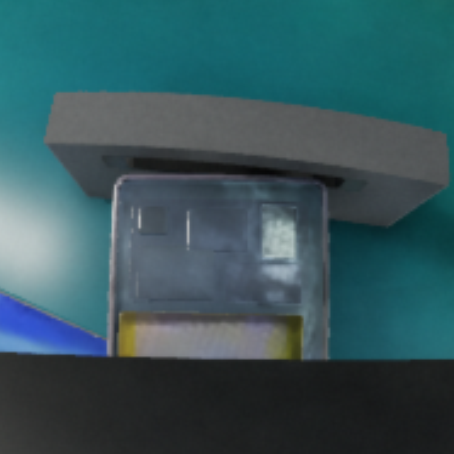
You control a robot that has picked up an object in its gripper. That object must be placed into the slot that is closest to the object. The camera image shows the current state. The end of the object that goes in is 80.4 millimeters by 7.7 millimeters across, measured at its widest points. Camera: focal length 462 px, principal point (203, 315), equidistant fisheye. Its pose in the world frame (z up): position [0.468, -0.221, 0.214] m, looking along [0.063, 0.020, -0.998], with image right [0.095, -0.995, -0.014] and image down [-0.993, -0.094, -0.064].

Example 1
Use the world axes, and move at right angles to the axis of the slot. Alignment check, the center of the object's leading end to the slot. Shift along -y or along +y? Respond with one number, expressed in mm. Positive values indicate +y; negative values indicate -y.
-5.0
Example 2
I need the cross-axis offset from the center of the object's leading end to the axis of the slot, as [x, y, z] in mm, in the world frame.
[0.0, -5.0, 0.2]
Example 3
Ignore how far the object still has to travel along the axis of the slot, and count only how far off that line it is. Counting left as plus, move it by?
-5.0 mm
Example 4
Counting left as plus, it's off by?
5.0 mm
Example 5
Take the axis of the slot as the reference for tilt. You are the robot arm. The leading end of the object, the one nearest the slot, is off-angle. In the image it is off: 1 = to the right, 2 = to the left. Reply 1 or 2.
2
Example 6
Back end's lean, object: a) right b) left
a
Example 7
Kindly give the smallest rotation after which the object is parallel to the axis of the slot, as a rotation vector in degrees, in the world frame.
[0, 2, -4]
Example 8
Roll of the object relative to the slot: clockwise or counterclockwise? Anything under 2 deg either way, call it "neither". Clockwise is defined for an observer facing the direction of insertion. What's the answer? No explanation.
neither
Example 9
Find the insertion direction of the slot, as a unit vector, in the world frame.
[1.00, 0.00, 0.00]
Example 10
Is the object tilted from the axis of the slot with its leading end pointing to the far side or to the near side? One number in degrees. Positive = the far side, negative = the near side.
-2
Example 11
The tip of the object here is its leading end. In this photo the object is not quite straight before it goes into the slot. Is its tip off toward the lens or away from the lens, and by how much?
Toward the lens, 2°
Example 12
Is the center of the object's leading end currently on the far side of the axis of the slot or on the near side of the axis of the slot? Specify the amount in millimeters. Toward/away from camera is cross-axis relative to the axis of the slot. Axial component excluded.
Can't tell exactly from this view: somewhere between 9.0 mm to the near side and 2.0 mm to the far side. I'd look again from closer, or from another side.
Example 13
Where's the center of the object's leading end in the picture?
(221, 176)
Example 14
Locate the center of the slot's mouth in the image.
(235, 170)
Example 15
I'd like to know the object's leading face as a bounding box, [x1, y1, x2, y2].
[119, 173, 322, 184]
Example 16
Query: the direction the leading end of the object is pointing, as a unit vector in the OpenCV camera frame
[0.02, -1.00, 0.03]
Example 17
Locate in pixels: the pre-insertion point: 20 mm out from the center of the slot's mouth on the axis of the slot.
(230, 220)
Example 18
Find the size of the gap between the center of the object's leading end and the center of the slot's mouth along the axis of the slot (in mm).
2.9
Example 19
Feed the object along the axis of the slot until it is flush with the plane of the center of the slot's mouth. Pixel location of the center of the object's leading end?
(222, 169)
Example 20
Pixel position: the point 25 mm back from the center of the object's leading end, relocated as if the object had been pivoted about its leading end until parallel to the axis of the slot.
(215, 240)
